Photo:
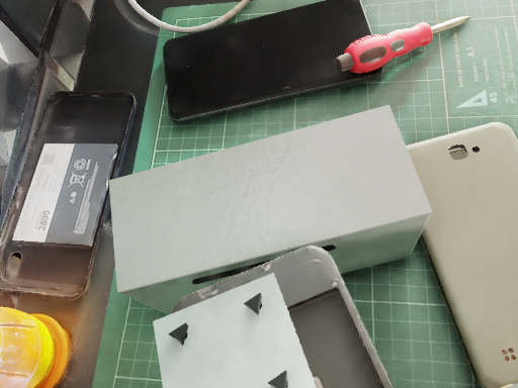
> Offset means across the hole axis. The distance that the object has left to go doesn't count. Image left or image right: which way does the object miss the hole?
Image left
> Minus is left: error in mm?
-8.4 mm
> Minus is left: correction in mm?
8.4 mm
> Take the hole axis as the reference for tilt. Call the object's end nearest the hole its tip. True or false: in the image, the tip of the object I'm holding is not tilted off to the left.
False
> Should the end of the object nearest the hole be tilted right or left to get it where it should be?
right
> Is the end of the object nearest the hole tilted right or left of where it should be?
left
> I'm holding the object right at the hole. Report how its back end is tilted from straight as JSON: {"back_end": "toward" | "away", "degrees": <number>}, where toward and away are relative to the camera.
{"back_end": "toward", "degrees": 5}
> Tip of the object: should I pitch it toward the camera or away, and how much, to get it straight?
Toward, 5°
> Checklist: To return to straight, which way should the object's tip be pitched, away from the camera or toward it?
The tip should be pitched 5° toward the camera.
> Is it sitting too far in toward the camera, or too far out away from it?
Too far in toward the camera
